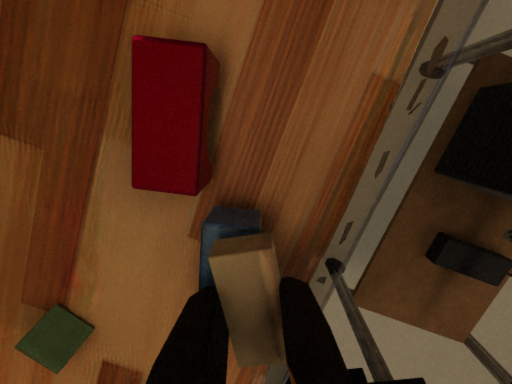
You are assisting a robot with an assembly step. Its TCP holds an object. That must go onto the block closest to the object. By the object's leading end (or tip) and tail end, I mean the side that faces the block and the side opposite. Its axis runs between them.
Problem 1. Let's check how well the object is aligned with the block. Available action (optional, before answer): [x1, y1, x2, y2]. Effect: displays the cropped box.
[140, 164, 360, 384]
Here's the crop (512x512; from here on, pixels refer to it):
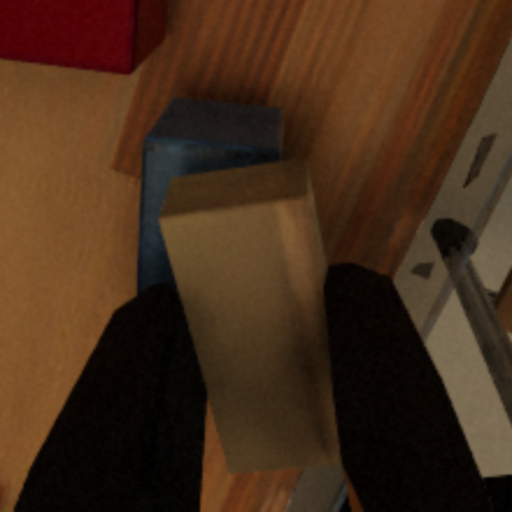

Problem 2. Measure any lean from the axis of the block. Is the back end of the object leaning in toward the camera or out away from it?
away

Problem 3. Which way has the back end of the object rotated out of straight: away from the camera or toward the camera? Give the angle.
Away from the camera, 4°

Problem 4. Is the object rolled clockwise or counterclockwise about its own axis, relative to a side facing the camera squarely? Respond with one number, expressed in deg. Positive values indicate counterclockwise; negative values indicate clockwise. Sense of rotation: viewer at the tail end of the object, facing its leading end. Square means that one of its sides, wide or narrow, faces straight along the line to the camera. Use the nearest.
14

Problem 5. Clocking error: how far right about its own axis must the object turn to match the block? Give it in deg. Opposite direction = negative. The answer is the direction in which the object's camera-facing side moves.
16

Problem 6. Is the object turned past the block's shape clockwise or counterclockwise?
counterclockwise
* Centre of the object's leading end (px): [268, 298]
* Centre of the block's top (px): [201, 282]
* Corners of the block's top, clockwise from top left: [139, 139], [283, 154], [256, 409], [129, 395]
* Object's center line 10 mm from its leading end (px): [265, 335]
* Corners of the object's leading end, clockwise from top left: [171, 175], [306, 155], [352, 406], [235, 418]
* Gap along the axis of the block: 3.5 mm
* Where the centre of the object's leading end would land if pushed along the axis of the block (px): [268, 287]
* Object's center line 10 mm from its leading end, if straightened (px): [265, 332]
